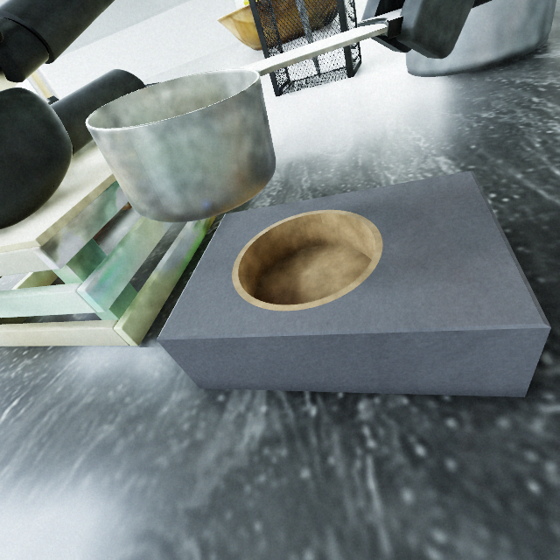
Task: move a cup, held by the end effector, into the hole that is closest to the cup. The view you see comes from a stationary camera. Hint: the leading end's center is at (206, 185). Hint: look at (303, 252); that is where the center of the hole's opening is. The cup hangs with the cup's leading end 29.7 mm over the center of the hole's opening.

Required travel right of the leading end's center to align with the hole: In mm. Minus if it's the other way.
19.7

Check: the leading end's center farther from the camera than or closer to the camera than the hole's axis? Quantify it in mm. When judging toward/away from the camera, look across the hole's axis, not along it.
Farther, 7.9 mm

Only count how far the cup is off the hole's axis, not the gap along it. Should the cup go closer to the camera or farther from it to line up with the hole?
Closer

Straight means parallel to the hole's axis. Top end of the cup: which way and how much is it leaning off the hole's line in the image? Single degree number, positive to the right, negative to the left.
6°

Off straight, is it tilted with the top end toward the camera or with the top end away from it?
Top toward
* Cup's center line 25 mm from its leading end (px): (171, 89)
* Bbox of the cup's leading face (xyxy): [137, 154, 275, 226]
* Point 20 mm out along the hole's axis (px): (286, 199)
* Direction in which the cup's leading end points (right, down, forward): [0.18, 0.72, 0.68]
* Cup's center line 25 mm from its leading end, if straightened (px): (161, 92)
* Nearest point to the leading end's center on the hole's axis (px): (276, 168)
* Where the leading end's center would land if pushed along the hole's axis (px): (243, 262)
